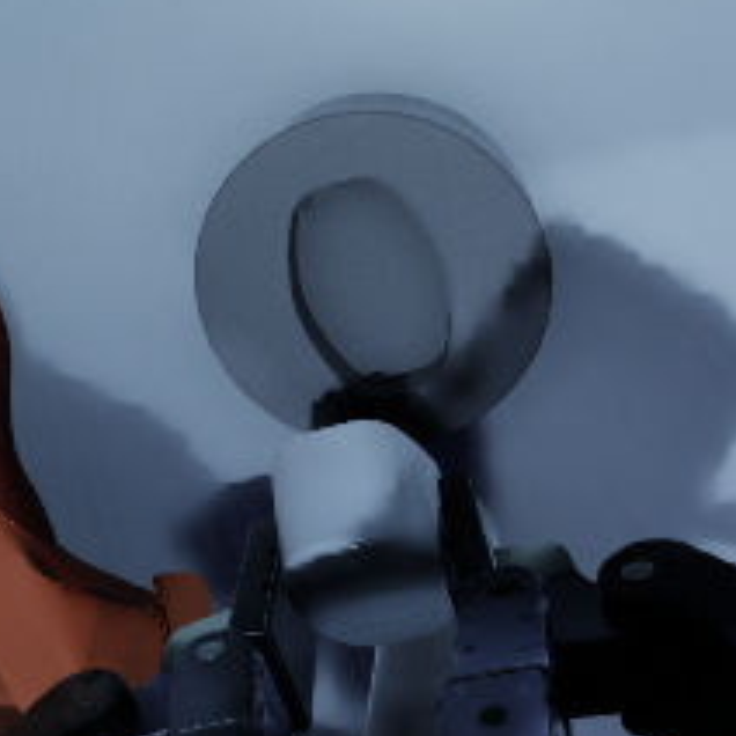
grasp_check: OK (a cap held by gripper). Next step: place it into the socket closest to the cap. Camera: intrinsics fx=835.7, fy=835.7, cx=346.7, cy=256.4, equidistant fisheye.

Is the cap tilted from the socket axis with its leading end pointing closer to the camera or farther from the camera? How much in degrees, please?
closer, 22 deg

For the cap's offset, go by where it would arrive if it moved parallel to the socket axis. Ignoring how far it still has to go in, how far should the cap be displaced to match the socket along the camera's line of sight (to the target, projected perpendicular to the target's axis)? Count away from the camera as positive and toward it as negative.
-26.6 mm

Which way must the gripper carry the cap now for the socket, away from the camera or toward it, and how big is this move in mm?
Toward the camera, 26.6 mm.

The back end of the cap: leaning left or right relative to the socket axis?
right

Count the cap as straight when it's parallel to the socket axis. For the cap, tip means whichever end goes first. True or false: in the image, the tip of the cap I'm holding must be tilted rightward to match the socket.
True

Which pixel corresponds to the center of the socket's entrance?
(369, 292)

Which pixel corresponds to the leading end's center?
(359, 493)

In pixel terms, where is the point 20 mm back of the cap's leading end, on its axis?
(375, 590)

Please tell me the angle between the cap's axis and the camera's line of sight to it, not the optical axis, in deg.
59 deg

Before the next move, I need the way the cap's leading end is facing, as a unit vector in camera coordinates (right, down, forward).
[-0.13, -0.67, 0.73]

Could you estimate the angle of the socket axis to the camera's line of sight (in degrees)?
21 deg

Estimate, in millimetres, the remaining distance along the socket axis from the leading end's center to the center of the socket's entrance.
34.0 mm

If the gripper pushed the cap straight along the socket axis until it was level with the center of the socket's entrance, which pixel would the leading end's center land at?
(374, 407)
